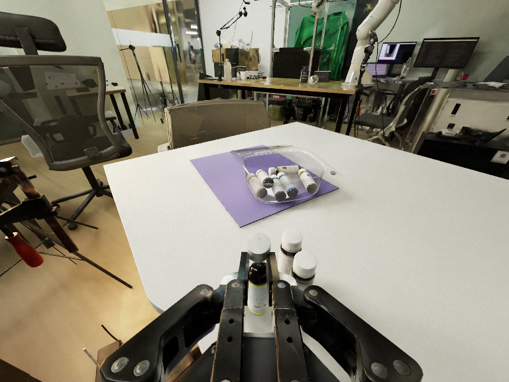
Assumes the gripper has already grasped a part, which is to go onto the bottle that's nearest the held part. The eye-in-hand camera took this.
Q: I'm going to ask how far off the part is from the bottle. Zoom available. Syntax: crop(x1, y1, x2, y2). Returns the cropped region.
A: crop(200, 220, 300, 320)
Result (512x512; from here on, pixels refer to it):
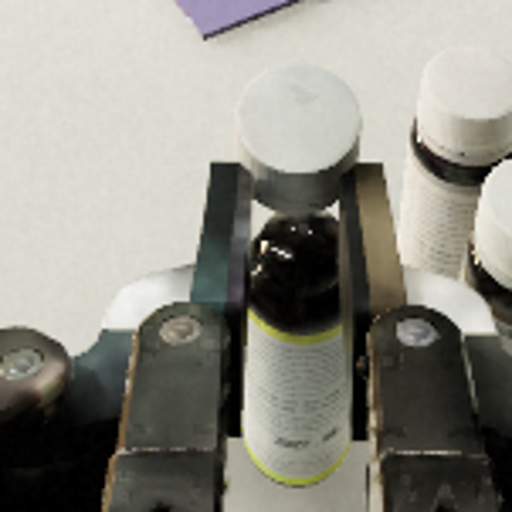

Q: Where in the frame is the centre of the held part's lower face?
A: (296, 157)

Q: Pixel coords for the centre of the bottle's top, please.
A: (303, 240)

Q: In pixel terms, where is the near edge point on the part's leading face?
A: (294, 216)

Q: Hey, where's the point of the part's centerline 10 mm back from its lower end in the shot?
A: (297, 126)

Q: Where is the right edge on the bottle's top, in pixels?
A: (346, 242)

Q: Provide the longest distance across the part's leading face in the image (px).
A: 123

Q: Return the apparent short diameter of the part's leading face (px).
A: 112

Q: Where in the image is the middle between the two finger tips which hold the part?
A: (296, 213)

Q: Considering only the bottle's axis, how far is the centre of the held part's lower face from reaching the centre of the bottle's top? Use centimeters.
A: 2.21 cm

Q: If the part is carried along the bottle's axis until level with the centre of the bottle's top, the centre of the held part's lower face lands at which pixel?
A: (294, 236)

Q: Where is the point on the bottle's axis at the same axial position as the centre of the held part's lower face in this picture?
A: (305, 161)

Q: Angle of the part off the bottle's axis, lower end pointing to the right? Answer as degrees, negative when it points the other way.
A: -1

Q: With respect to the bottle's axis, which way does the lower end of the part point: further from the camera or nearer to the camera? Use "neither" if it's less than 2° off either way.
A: further

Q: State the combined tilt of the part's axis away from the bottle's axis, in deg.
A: 11
